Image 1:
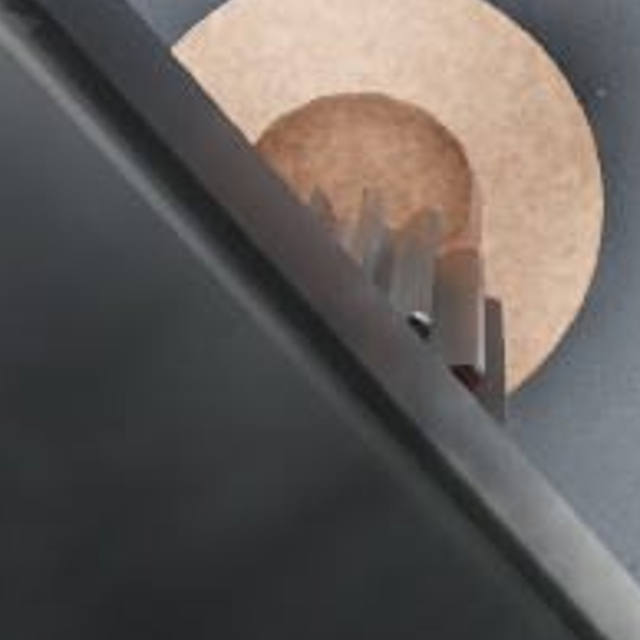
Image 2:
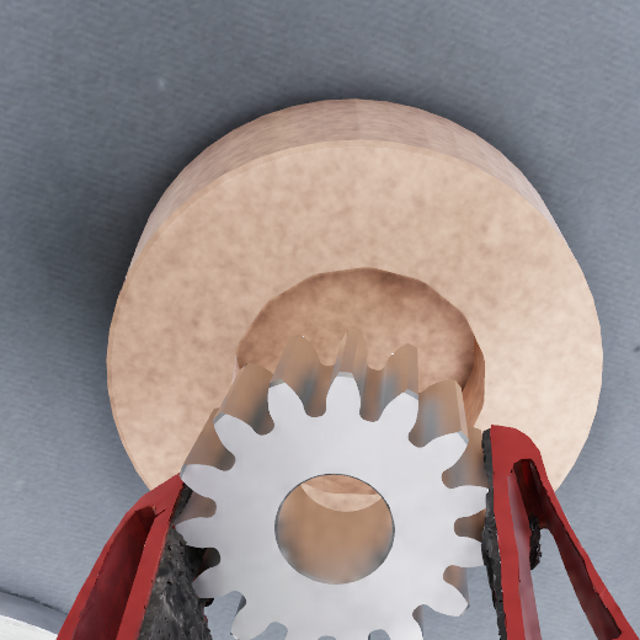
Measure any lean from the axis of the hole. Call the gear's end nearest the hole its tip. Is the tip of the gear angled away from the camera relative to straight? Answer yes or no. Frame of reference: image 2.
yes
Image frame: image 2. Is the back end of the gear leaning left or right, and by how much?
Left, 3.9°
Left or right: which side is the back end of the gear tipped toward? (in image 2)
Left
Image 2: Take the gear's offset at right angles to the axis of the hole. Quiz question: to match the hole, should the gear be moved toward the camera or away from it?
Away from it
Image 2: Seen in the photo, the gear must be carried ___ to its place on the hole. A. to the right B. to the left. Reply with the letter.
A
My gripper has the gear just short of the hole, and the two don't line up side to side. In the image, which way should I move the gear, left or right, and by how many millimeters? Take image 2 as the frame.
Right, 3 mm
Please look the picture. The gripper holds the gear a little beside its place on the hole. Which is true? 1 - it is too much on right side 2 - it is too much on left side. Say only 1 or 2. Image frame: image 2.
2
